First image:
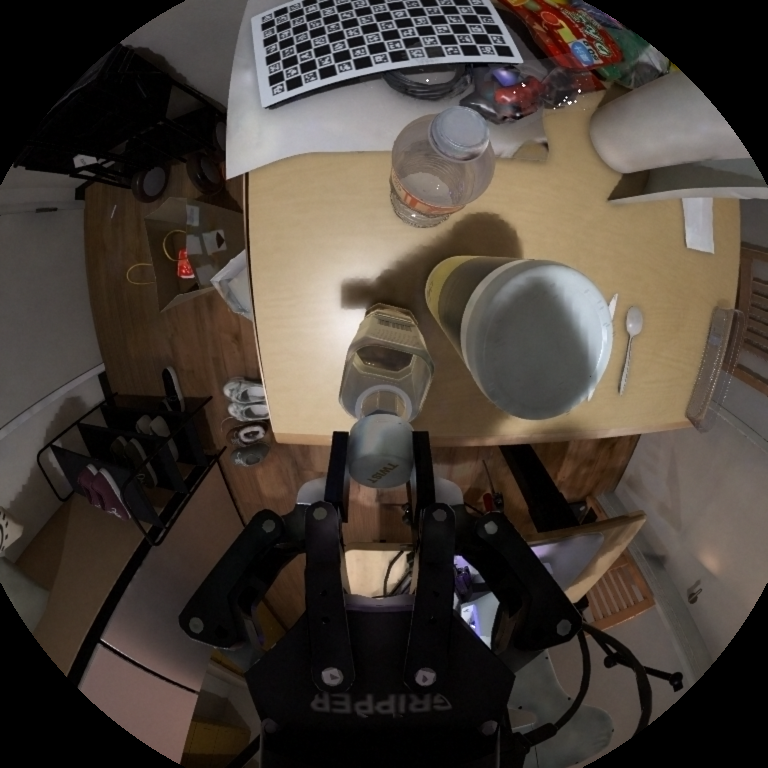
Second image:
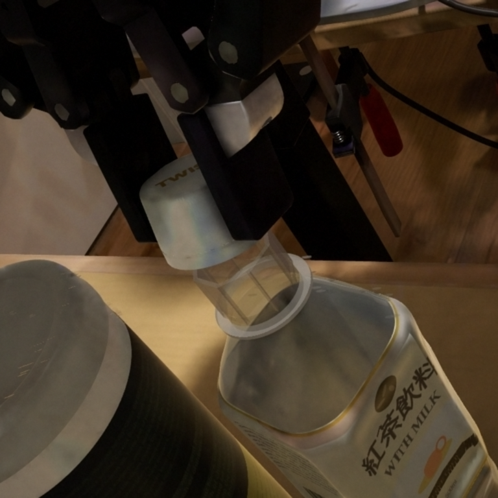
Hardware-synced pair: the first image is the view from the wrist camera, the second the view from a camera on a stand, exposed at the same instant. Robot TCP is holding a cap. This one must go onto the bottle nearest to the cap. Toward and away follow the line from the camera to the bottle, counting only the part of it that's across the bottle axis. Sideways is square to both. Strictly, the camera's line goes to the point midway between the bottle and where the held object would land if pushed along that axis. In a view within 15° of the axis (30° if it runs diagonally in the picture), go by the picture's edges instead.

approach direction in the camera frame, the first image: [0.02, -0.41, 0.91]
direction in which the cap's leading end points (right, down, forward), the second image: [0.36, 0.82, 0.44]
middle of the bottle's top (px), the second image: (229, 251)
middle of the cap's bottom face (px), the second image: (218, 237)
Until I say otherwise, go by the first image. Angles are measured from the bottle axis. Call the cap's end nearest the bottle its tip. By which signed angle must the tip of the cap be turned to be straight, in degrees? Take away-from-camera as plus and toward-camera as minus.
+16°
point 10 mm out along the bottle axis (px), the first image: (381, 441)
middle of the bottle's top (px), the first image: (382, 429)
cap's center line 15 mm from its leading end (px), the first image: (381, 461)
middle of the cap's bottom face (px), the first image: (381, 436)
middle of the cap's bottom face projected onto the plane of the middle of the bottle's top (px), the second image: (229, 251)
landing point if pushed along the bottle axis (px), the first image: (382, 429)
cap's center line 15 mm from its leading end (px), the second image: (198, 192)
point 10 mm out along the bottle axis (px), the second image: (212, 228)
